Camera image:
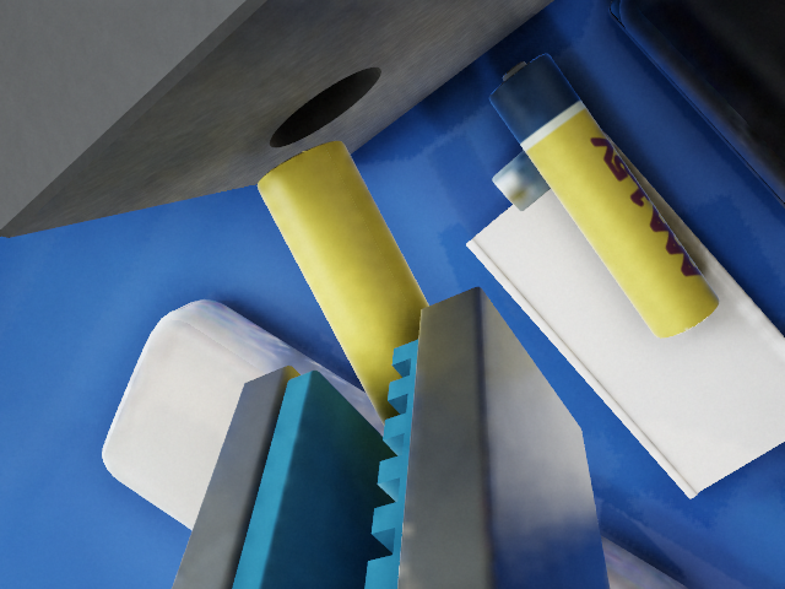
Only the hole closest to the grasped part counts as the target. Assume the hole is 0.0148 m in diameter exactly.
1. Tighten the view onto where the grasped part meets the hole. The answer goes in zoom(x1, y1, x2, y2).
zoom(70, 0, 500, 430)
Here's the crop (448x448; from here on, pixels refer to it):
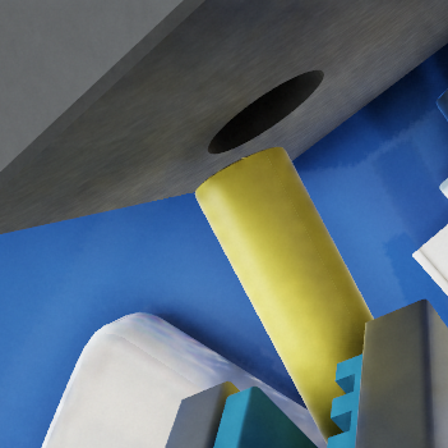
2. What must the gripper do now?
Swing the grasped part's back end 6° right, pivoting on its leading end. Move the grasped part 5.6 mm right and 4.2 mm away from the camera. Then guide it straight in.
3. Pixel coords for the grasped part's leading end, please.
[238, 169]
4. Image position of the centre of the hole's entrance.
[266, 113]
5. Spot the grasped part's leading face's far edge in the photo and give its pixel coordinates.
[245, 176]
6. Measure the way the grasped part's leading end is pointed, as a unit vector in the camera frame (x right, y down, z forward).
[-0.47, -0.88, -0.04]
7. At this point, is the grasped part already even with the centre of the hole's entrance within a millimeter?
No
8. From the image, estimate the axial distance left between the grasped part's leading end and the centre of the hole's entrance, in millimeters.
3.9
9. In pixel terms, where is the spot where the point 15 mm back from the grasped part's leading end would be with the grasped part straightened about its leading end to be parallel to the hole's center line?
[320, 292]
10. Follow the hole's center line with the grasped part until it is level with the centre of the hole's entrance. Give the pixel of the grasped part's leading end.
[216, 136]
